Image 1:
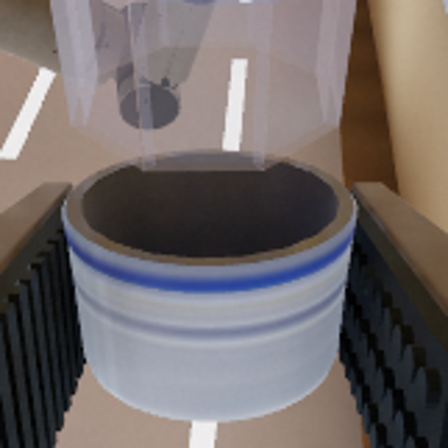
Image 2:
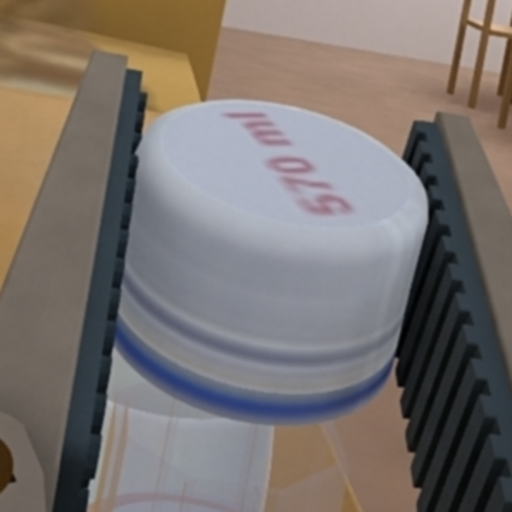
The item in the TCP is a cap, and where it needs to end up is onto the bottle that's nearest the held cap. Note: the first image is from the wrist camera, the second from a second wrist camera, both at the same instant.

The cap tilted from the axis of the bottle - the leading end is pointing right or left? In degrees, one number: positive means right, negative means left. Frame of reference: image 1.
0
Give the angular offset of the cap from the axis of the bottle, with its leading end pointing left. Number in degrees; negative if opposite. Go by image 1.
0
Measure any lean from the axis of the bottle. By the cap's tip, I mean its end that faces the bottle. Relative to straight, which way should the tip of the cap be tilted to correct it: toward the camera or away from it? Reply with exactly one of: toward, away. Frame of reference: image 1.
toward
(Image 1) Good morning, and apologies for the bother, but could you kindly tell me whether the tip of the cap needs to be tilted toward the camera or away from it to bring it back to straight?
Toward
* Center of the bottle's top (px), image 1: x=207, y=98
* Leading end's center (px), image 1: x=209, y=198
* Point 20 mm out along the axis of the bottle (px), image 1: x=209, y=252
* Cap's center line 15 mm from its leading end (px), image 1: x=210, y=310
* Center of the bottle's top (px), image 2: x=228, y=427
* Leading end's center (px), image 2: x=247, y=324
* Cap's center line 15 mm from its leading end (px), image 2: x=275, y=207
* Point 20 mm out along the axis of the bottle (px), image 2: x=261, y=255
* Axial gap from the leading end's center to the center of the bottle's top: 12.0 mm
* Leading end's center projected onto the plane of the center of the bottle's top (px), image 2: x=227, y=428
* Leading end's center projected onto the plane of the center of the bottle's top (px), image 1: x=208, y=99
